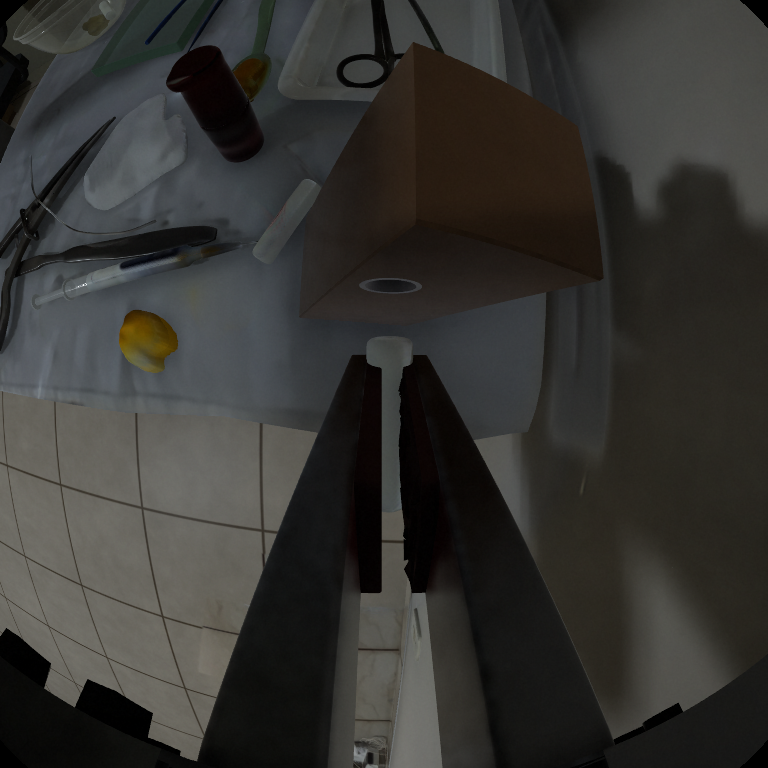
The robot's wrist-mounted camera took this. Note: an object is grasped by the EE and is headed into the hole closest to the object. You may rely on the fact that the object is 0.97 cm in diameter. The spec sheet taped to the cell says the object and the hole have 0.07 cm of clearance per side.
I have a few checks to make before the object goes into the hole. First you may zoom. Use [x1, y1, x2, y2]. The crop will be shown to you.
[280, 210, 560, 490]
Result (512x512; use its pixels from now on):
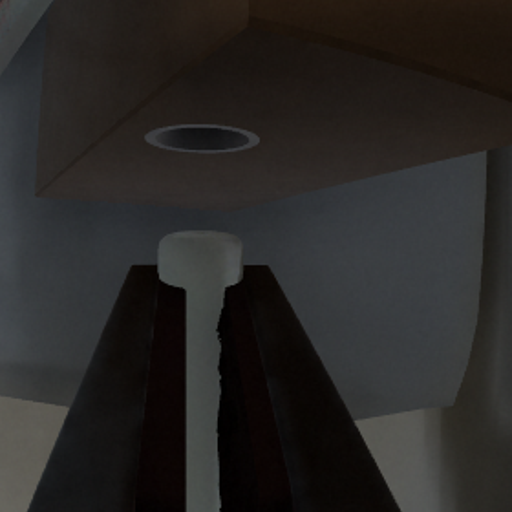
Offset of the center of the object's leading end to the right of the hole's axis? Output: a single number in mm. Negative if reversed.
0
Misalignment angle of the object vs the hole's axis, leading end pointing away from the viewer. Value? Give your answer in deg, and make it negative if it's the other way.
-12
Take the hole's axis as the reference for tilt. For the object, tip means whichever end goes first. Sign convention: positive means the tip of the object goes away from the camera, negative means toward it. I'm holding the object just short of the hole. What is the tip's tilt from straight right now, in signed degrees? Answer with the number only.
-12
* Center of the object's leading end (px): [201, 233]
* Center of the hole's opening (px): [202, 139]
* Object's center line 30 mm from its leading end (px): [198, 474]
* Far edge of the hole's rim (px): [202, 150]
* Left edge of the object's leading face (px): [158, 233]
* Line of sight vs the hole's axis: 76 degrees
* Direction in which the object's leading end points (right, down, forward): [0.00, -0.97, -0.23]
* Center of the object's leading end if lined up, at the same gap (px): [200, 235]
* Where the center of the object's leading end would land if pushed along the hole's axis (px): [203, 135]
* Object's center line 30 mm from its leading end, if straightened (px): [194, 493]
